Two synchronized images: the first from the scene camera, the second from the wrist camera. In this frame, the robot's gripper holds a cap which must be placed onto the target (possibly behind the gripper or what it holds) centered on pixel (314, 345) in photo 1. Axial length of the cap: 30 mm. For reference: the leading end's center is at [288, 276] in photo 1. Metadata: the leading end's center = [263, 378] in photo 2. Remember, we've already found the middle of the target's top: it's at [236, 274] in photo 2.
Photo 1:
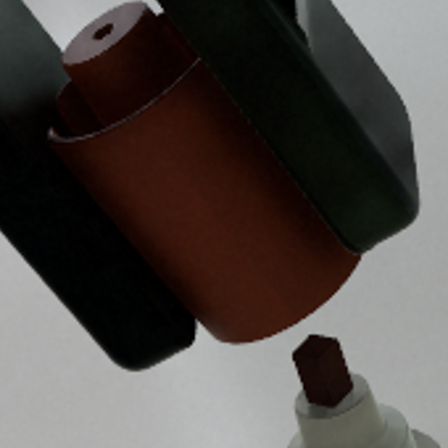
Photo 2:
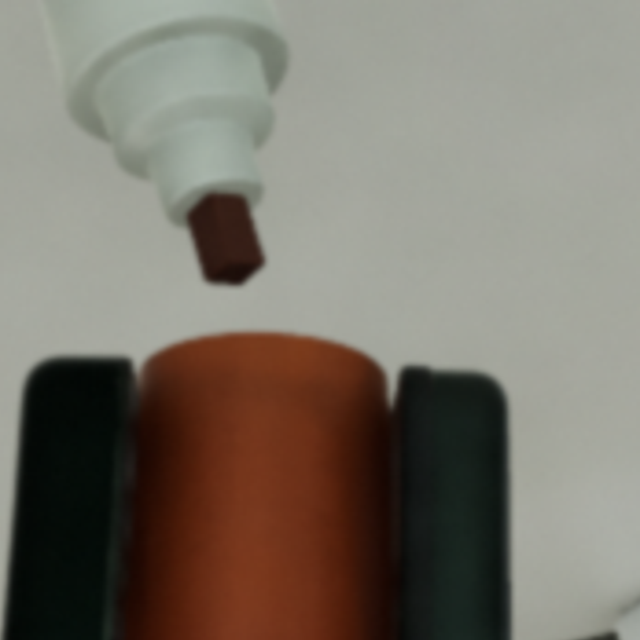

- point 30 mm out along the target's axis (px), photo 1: [223, 77]
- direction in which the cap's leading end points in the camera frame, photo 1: [0.51, 0.74, 0.44]
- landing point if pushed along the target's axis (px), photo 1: [312, 347]
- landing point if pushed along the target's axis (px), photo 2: [233, 277]
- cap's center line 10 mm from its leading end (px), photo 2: [259, 510]

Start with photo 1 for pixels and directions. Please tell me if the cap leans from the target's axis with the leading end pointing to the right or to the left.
right
